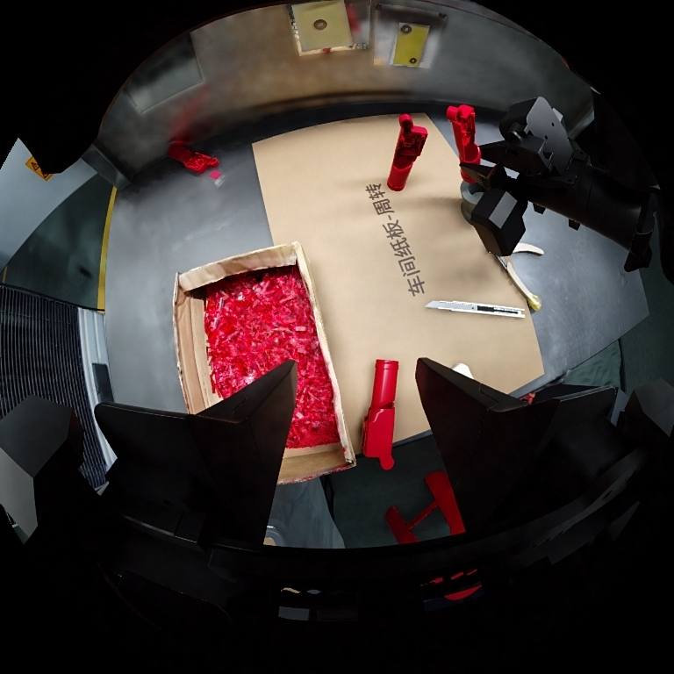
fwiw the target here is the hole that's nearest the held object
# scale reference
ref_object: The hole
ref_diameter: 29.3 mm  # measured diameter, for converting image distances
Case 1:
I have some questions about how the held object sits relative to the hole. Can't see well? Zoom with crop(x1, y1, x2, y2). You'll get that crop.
crop(410, 110, 510, 210)
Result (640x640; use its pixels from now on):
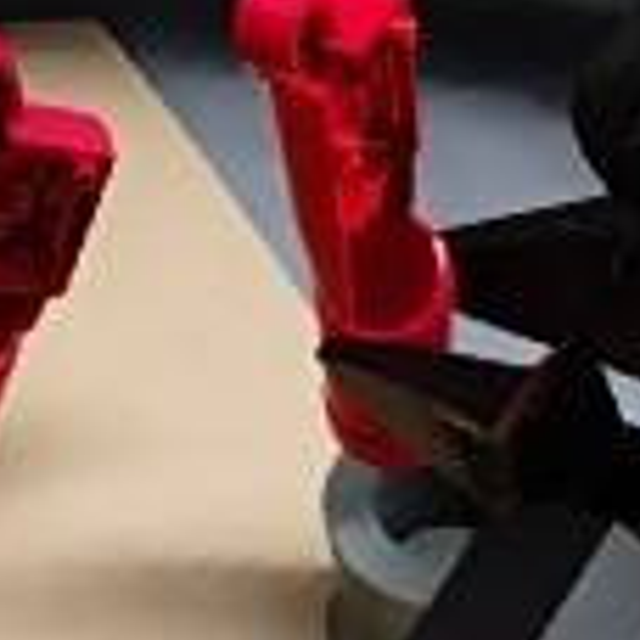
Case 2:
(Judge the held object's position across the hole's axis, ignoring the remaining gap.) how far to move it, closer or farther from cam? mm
closer, 11.7 mm
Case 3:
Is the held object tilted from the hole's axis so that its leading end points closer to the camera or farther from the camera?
farther
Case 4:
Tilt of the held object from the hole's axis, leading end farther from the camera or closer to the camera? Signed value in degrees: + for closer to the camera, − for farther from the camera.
-4
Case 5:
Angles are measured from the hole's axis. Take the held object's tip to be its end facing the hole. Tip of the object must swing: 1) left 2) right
2
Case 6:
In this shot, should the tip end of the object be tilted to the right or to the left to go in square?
It should be tilted to the right.
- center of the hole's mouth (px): (440, 502)
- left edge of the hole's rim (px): (371, 507)
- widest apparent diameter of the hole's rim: 139 px
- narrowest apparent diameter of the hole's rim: 111 px
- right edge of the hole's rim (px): (508, 498)
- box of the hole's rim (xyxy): [371, 448, 509, 559]
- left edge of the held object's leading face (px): (327, 423)
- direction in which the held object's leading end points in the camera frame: [0.46, 0.01, 0.89]
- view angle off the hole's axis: 36°
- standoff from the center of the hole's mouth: 1.43 cm
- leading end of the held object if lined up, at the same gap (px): (433, 462)
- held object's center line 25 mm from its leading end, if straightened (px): (372, 343)
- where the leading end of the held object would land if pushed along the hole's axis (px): (398, 461)
